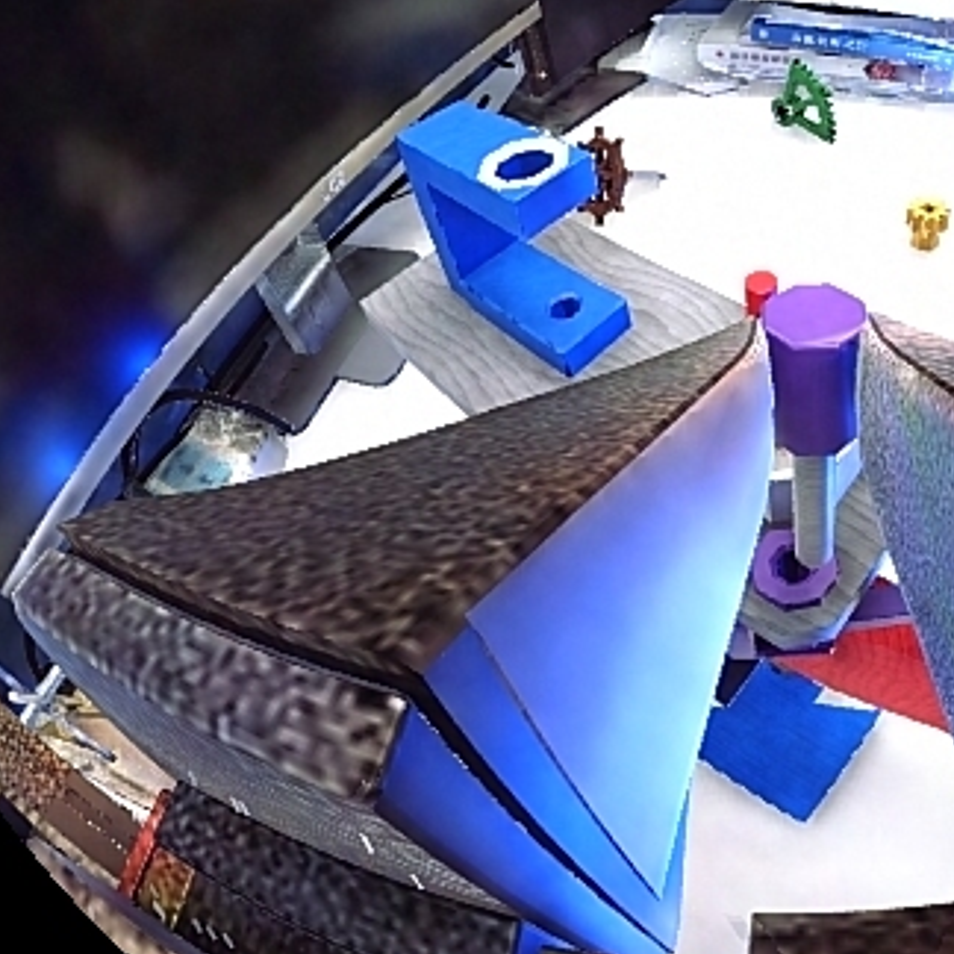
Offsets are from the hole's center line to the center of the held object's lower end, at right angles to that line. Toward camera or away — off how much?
4 mm toward the camera.

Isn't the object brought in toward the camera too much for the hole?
Yes

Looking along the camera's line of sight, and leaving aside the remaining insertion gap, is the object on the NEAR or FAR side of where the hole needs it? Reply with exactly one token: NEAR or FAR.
NEAR

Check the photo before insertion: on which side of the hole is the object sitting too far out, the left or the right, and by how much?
The right, 4 mm

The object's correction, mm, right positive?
-4 mm

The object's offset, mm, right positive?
4 mm

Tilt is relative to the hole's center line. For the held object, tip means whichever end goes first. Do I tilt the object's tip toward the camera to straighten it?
No.

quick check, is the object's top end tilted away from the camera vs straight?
yes
